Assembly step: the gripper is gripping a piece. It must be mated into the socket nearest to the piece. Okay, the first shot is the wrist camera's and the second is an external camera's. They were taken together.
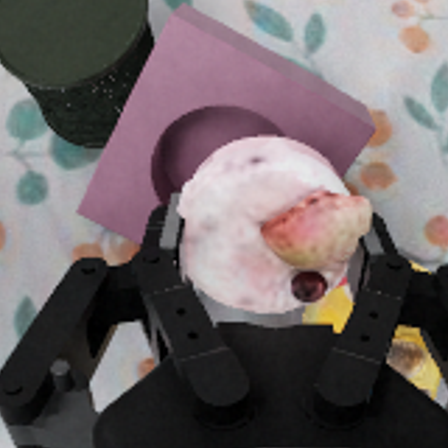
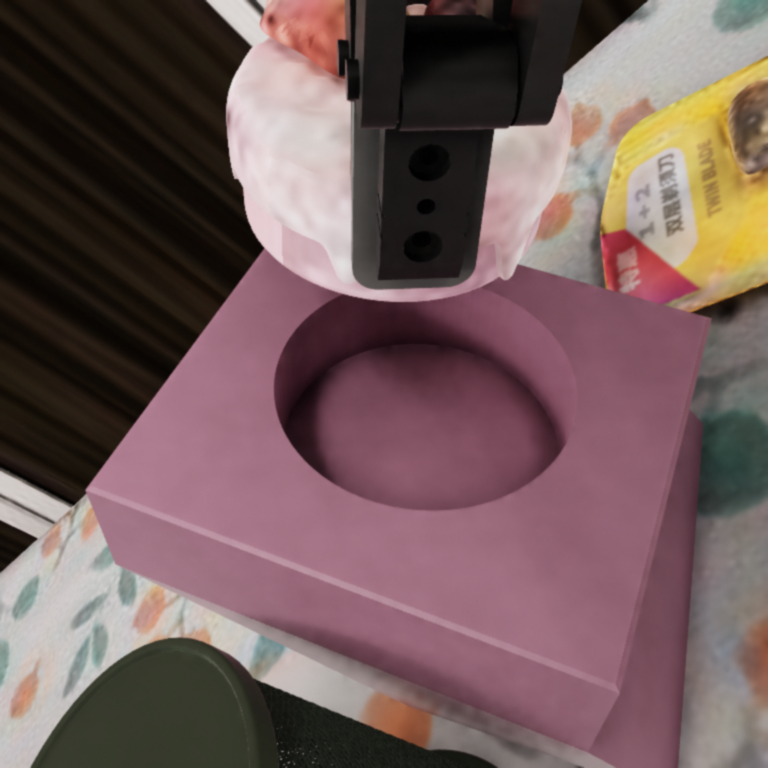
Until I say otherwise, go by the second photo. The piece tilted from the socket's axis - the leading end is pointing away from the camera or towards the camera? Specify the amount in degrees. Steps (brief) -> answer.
If it were straight, the piece would be seen about 51° from end-on
It's seen about 52° from end-on
Its back end leans 52 - 51 = 1° away from the camera, so its leading end points towards the camera
Answer: 1° towards
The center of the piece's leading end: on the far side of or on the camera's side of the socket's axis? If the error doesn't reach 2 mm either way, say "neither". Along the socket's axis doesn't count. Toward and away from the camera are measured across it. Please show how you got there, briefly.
The second photo: leading end at [392, 205], socket at [425, 382]
The first photo: leading end at [266, 205], socket at [224, 176]
Let g be the gap along the axis, d the offset away from the second photo's camera, and s the offset to the right in the second photo
s ≈ -9.4 mm
In the second photo it looks 36.8 mm out along the axis: 0.65 g + 0.76 d + 0.03 s = 36.8
In the first photo it looks 18.4 mm across the axis (right is positive): 1.0 d + 0.01 s = 18.4
Solving: g = 35.4 mm, d = 18.5 mm
Answer: Far side
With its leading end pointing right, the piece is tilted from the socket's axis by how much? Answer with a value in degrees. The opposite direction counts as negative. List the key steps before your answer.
Leading end at [392, 205]
10 mm back along its center line: [395, 166]
If it were straight, that would be at [393, 166]
The difference has a component of 1.9 px right
At about 4.9 px/mm, that's 1.9 / 4.9 = 0.4 mm
Its back end leans asin(0.4 / 10) = 2° that way, so its leading end points left
Answer: -2
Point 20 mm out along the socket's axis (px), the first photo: [220, 197]
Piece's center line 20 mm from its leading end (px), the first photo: [265, 235]
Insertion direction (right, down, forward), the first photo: [0.06, -0.43, 0.90]
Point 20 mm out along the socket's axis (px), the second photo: [430, 320]
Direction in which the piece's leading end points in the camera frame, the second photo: [-0.06, 0.66, 0.75]
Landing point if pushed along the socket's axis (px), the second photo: [388, 321]
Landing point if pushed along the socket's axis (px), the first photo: [267, 165]
